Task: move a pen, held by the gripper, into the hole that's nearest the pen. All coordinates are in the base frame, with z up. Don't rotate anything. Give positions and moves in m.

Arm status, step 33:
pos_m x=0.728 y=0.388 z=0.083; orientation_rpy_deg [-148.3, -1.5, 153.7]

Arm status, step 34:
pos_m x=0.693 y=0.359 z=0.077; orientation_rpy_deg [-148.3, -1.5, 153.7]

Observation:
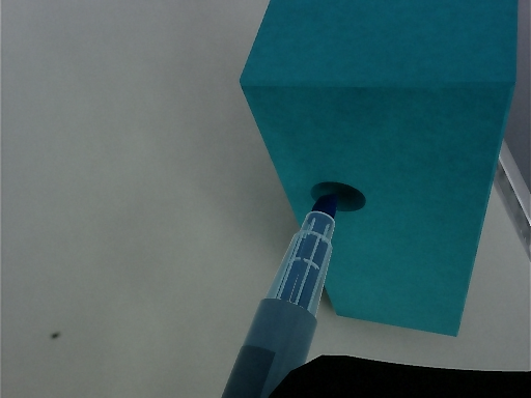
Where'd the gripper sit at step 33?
x=0.728 y=0.388 z=0.083
